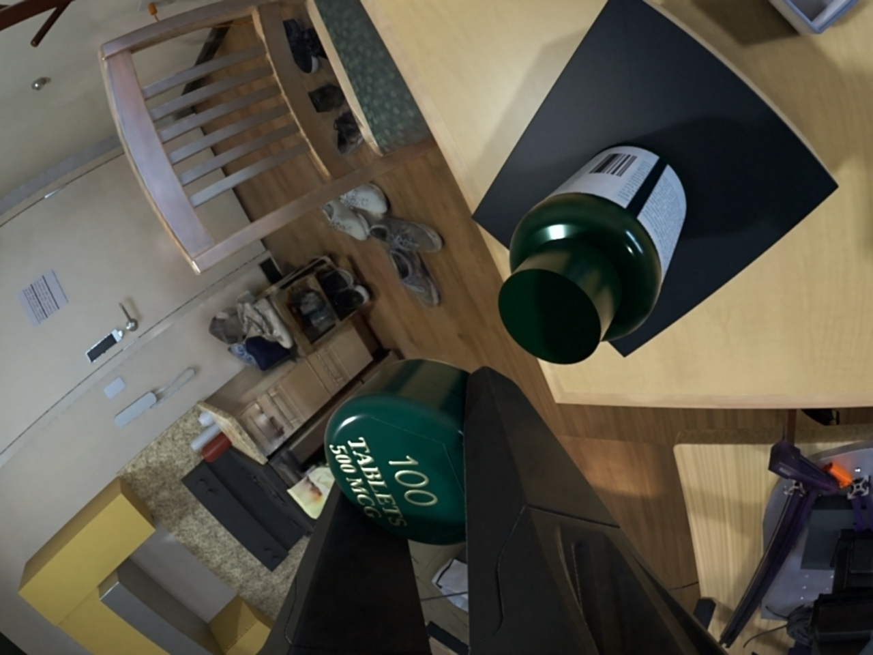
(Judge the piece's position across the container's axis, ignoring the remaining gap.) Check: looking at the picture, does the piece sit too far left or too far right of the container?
Too far left
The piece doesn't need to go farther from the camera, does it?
No, it doesn't.
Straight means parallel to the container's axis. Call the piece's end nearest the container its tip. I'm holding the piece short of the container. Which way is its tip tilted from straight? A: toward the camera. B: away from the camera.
B
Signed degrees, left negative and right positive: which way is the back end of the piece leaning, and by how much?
+5°
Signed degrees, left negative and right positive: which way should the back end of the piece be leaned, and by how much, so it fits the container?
-5°
